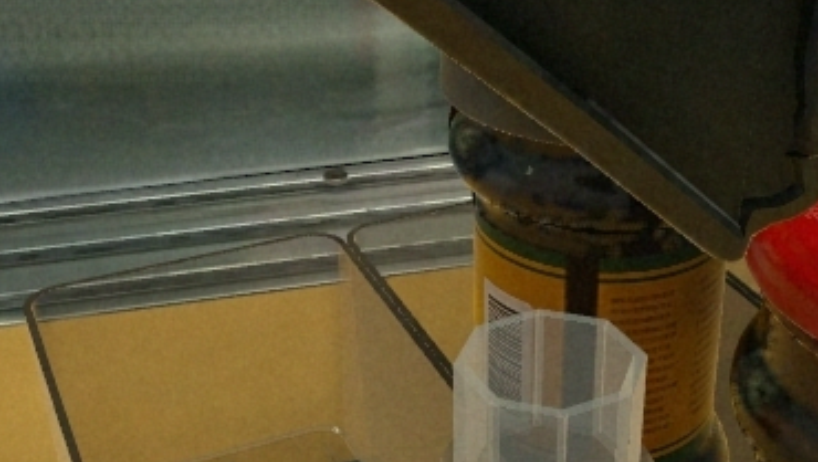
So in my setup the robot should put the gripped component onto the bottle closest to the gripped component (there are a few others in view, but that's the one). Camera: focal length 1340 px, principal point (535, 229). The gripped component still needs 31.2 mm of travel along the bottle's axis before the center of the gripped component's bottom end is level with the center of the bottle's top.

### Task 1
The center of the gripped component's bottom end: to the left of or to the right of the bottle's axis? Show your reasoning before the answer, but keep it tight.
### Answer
Leading end at (576, 94), bottle at (551, 360)
Gap along the axis ≈ 31.2 mm
Pushed straight on, it lands at (566, 359)
Its miss has a component of 15.5 px right
Scale that way ≈ 9.18 px/mm
Offset = 15.5 / 9.18 = 1.7 mm
=> right
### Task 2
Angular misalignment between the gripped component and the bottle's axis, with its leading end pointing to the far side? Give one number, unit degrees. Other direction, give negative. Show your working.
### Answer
If it were straight, the gripped component would be seen about 68° from end-on
It's seen about 69° from end-on
Its back end leans 69 - 68 = 1° to the far side, so its leading end points to the near side
=> -1
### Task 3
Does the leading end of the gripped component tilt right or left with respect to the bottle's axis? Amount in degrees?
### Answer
4 degrees left
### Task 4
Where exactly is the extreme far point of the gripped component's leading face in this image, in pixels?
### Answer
(577, 48)
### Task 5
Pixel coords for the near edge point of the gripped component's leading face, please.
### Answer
(575, 148)
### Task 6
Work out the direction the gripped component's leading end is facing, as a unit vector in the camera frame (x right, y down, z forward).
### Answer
[-0.09, 0.89, 0.45]
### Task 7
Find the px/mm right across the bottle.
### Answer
9.2
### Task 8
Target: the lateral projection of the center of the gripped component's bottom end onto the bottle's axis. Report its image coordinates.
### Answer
(559, 94)
